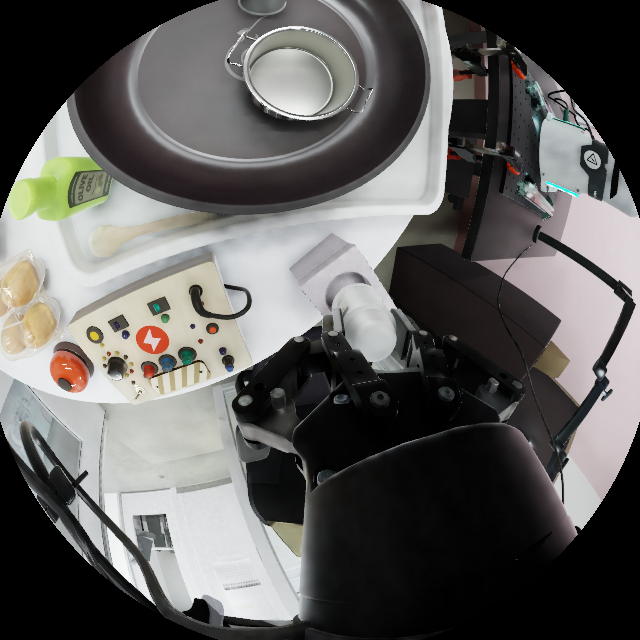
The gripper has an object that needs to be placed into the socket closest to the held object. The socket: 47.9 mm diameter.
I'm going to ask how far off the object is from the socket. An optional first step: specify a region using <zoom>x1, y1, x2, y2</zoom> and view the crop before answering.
<zoom>320, 250, 450, 380</zoom>
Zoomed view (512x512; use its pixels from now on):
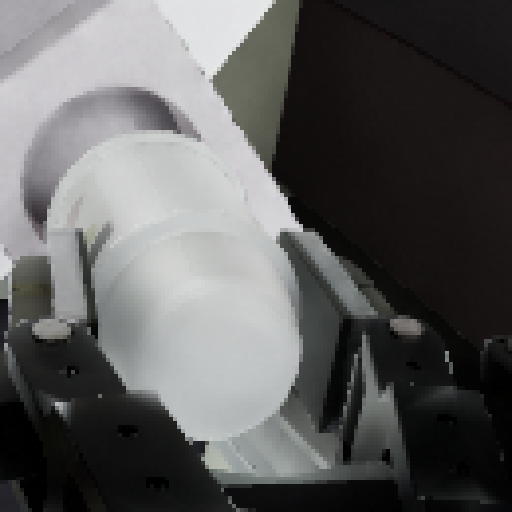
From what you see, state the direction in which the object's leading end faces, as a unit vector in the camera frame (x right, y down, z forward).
[0.00, -0.34, 0.94]
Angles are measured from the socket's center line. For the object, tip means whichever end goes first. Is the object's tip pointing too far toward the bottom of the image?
Yes
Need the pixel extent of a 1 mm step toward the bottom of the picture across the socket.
3.9
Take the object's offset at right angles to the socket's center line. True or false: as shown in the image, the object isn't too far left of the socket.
True
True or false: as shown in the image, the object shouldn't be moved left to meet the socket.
False
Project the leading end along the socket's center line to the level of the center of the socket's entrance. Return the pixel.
(122, 198)
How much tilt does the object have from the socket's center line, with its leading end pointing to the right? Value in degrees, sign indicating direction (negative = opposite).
6
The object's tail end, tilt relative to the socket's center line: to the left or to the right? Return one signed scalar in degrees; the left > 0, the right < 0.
6
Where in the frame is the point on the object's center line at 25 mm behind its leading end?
(168, 269)
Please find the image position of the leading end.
(149, 232)
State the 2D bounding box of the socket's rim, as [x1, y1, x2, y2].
[21, 86, 207, 270]
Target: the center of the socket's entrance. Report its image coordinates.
(116, 180)
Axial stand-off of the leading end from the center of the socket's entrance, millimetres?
Unclear from this far: roughly 14 to 38 mm. A closer look would settle it.
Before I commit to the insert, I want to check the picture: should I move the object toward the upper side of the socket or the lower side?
Move it toward the upper side in the picture.
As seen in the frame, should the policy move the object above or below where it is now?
Above
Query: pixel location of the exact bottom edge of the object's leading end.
(143, 328)
